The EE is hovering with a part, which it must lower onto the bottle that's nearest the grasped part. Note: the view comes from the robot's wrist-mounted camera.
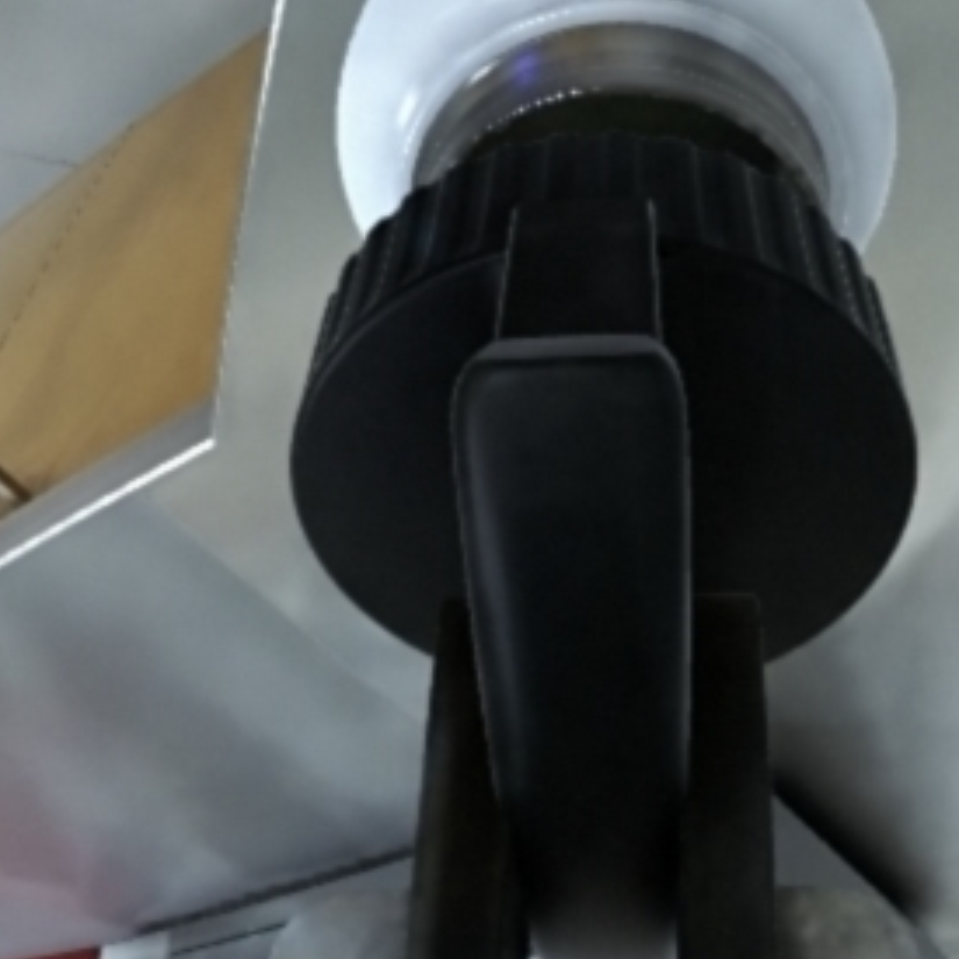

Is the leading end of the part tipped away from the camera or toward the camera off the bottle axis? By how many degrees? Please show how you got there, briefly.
If it were straight, the part would be seen about 40° from end-on
It's seen about 39° from end-on
Its rear end leans 40 - 39 = 1° toward the camera, so its leading end points away from the camera
=> away, 1°

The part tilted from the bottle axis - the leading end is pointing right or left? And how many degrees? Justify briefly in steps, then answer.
Leading end at (604, 387)
50 mm back along its center line: (603, 733)
If it were straight, that would be at (607, 739)
The difference has a component of 4.2 px left
At about 10.92 px/mm, that's 4.2 / 10.92 = 0.4 mm
Its rear end leans asin(0.4 / 50) = 0° that way
=> 0°

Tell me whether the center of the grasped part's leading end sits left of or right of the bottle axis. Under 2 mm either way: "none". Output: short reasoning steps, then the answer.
Leading end at (604, 387), bottle at (622, 274)
Gap along the axis ≈ 23.6 mm
Pushed straight on, it lands at (602, 276)
Its miss has a component of 20.0 px left
Scale that way ≈ 7.42 px/mm
Offset = 20.0 / 7.42 = 2.7 mm
=> left
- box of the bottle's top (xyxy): [415, 86, 835, 430]
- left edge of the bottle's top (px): (410, 282)
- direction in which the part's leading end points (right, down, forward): [0.03, -0.72, 0.69]
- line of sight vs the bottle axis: 34°
